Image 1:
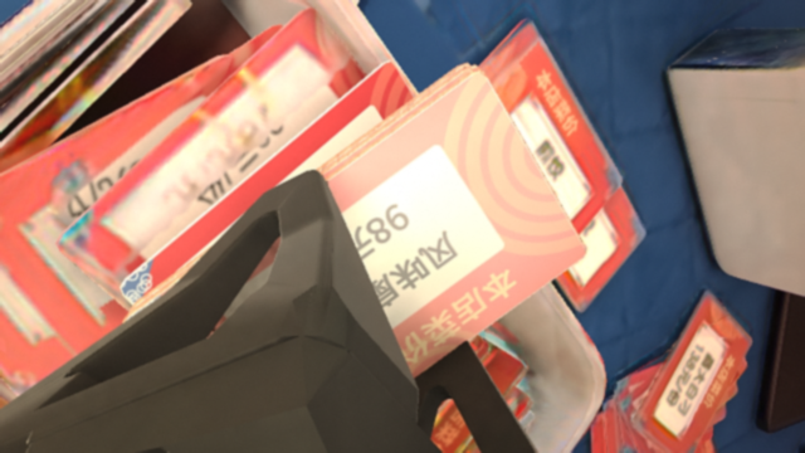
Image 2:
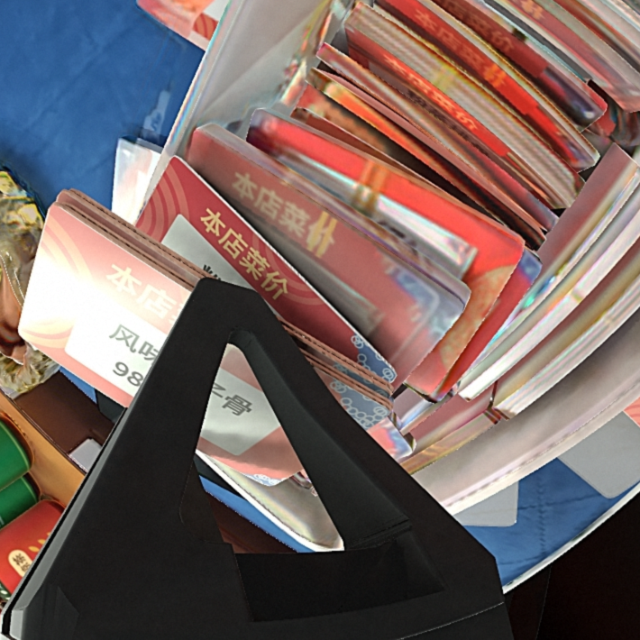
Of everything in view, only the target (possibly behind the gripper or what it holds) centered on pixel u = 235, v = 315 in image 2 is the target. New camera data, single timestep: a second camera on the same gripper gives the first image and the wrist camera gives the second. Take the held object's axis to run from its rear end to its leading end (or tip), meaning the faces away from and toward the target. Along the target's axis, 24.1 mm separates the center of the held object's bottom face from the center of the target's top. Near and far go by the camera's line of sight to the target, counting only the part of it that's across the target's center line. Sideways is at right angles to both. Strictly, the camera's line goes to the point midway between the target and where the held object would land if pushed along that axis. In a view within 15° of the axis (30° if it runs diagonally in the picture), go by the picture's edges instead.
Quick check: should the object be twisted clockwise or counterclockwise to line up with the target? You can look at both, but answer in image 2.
clockwise
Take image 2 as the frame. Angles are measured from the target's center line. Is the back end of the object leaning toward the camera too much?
Yes
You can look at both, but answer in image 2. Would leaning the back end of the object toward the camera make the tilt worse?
Yes
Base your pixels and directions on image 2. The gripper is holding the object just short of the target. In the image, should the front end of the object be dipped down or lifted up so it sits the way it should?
down
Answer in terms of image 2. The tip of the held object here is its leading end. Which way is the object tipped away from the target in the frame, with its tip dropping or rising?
rising
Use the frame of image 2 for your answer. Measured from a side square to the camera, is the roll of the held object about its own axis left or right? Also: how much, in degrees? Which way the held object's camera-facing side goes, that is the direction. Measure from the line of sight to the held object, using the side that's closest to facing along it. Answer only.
right, 7°
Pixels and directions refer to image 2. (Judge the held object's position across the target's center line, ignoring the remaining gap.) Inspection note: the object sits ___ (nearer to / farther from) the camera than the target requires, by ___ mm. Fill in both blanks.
Nearer to, 1.2 mm
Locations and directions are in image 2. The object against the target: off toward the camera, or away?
toward the camera
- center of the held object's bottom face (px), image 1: [367, 271]
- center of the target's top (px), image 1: [322, 243]
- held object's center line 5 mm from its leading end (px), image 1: [372, 281]
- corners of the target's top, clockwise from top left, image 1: [113, 287], [391, 53], [483, 209], [255, 430]
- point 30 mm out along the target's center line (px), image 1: [379, 273]
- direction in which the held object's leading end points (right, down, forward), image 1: [-0.28, -0.41, 0.87]
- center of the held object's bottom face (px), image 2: [189, 355]
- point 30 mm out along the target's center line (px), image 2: [172, 366]
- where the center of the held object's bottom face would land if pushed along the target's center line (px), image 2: [238, 314]
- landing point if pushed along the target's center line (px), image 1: [323, 247]
